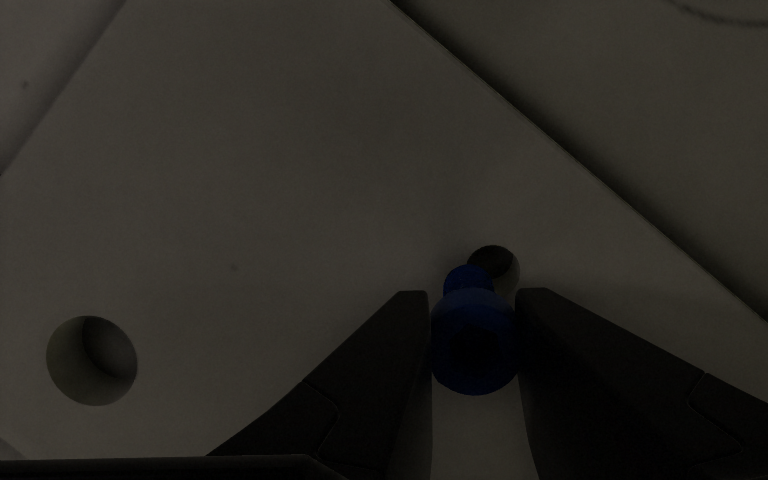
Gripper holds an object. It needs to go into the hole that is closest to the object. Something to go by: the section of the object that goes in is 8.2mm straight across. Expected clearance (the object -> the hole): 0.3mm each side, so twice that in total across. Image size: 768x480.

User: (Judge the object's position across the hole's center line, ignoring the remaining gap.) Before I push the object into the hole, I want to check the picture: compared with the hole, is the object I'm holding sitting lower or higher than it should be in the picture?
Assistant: lower
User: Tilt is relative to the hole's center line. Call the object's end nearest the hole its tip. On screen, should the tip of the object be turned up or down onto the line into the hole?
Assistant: down
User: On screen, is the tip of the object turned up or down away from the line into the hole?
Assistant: up
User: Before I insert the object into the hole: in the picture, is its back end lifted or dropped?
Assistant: Dropped
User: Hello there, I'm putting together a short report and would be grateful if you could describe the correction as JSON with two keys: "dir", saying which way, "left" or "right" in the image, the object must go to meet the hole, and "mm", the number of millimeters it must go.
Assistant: {"dir": "right", "mm": 4.1}
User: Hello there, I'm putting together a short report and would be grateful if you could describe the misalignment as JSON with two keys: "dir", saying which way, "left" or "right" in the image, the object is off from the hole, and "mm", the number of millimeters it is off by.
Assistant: {"dir": "left", "mm": 4.1}
